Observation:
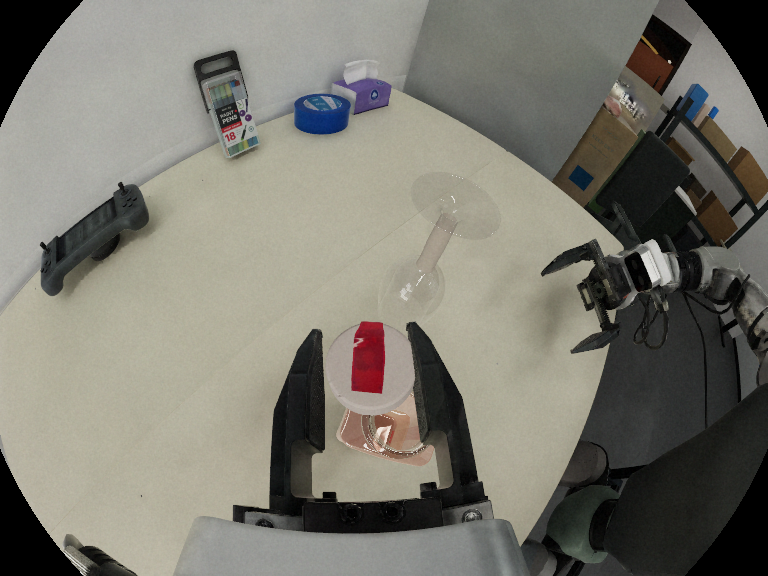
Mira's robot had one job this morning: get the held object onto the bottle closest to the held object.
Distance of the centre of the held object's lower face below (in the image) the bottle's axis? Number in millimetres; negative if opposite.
-20.6
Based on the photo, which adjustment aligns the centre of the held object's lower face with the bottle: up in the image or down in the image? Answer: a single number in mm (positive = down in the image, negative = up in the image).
20.6
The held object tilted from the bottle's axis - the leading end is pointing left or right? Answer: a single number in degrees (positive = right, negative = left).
9.9
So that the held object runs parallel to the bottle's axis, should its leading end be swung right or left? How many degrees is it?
Left, 9.9 degrees
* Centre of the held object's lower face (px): (372, 371)
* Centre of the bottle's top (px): (407, 419)
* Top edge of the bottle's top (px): (406, 383)
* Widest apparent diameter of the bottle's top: 71 px
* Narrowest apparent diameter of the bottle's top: 70 px
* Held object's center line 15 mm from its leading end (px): (370, 363)
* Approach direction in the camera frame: [-0.18, 0.51, 0.84]
